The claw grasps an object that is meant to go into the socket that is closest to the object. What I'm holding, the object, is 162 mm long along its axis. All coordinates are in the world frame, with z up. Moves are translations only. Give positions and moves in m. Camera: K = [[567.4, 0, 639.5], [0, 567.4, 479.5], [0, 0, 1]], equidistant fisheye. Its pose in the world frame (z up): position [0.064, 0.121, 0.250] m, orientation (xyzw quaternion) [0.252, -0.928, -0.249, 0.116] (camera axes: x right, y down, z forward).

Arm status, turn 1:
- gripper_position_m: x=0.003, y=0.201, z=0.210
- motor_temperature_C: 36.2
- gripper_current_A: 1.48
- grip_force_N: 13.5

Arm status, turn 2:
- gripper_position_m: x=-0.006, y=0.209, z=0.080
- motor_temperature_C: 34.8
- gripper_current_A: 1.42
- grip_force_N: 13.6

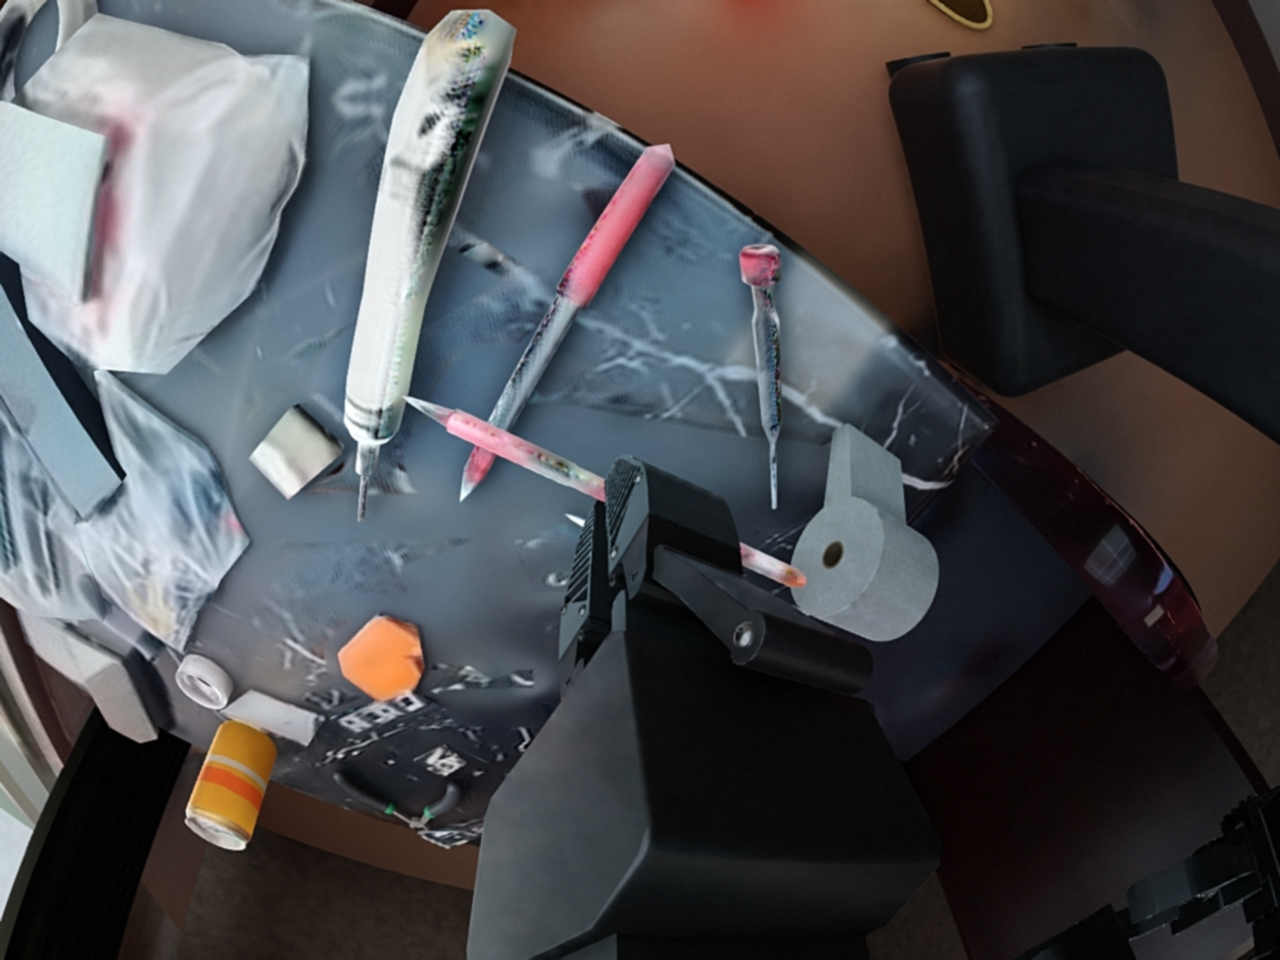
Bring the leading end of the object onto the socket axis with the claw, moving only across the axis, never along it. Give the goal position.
x=-0.006, y=0.199, z=0.067
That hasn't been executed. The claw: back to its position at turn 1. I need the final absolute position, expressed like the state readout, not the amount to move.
x=0.003, y=0.201, z=0.210
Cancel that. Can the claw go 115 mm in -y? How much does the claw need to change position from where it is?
x=0.000, y=-0.115, z=0.000
